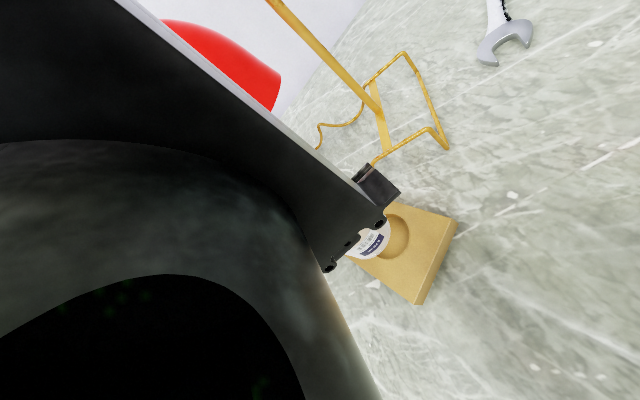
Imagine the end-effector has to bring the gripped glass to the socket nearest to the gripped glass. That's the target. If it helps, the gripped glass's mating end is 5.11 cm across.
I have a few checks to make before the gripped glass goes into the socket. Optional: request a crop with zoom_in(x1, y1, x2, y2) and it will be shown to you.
zoom_in(290, 150, 440, 300)
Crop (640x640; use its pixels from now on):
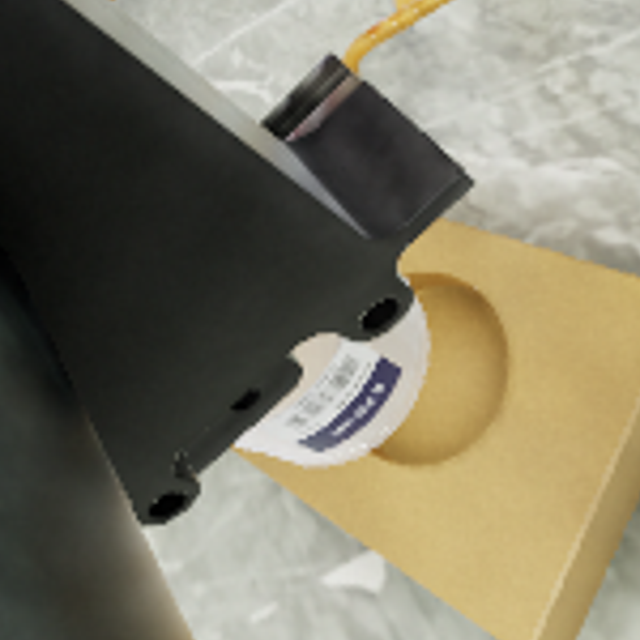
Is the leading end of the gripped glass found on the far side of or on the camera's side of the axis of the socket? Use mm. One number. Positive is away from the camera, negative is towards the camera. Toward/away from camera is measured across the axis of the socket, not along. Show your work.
Leading end at (330, 361), socket at (413, 366)
Gap along the axis ≈ 48.1 mm
Pushed straight in, it lands at (440, 402)
Its miss has a component of 38.5 px towards the camera
Scale that way ≈ 3.42 px/mm
Offset = 38.5 / 3.42 = 11.3 mm
Answer: -11.3
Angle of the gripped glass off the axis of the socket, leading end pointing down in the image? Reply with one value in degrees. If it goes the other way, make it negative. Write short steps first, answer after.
Leading end at (330, 361)
10 mm back along its center line: (305, 344)
If it were straight, that would be at (303, 350)
The difference has a component of 6.4 px up in the image
At about 4.54 px/mm, that's 6.4 / 4.54 = 1.4 mm
Its tail end leans asin(1.4 / 10) = 8° that way, so its leading end points down in the image
Answer: 8
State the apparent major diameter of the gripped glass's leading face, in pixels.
215 px
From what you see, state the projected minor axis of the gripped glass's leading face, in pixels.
173 px
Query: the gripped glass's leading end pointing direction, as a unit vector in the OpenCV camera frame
[0.68, 0.45, 0.58]
